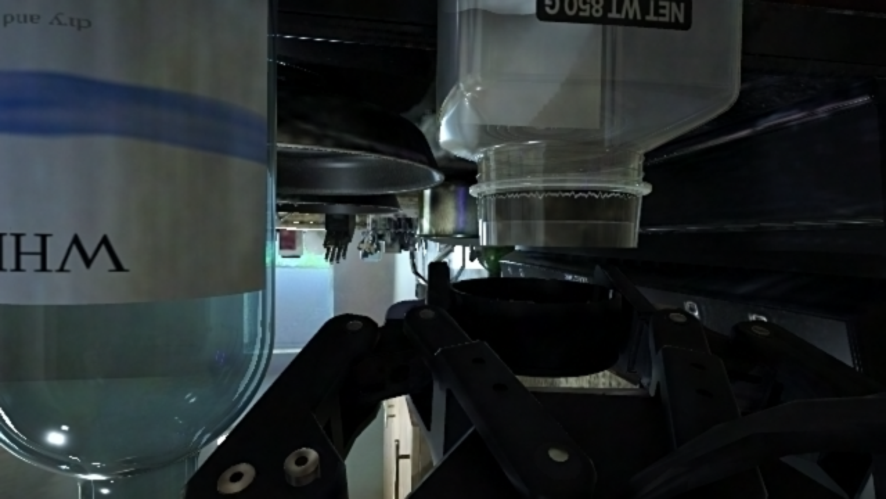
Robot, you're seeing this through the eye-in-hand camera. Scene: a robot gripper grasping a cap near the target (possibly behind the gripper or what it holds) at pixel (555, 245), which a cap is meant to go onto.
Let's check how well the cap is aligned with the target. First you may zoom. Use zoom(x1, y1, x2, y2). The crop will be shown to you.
zoom(350, 70, 710, 430)
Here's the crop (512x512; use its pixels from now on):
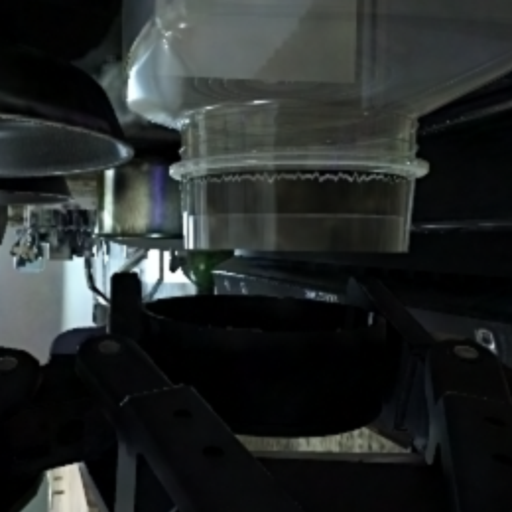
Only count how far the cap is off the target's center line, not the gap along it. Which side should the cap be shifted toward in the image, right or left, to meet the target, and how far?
Right, 7.2 mm
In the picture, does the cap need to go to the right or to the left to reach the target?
It needs to go to the right.
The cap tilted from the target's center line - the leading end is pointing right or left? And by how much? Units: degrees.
1 deg right
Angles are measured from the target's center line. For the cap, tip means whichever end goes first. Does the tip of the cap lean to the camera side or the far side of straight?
It leans to the camera side, by 3°.
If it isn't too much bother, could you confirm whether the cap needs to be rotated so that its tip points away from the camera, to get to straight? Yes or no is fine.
Yes
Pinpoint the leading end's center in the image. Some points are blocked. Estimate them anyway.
(257, 309)
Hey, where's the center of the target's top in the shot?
(291, 249)
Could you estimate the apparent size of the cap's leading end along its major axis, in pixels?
248
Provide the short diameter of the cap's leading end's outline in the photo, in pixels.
36
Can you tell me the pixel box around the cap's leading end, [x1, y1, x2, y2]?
[138, 294, 386, 332]
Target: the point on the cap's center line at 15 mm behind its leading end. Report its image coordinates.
(255, 374)
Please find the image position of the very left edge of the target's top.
(184, 247)
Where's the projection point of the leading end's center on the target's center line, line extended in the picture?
(290, 310)
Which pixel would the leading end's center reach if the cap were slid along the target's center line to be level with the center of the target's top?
(259, 249)
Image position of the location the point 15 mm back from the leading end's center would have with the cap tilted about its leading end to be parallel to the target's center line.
(256, 375)
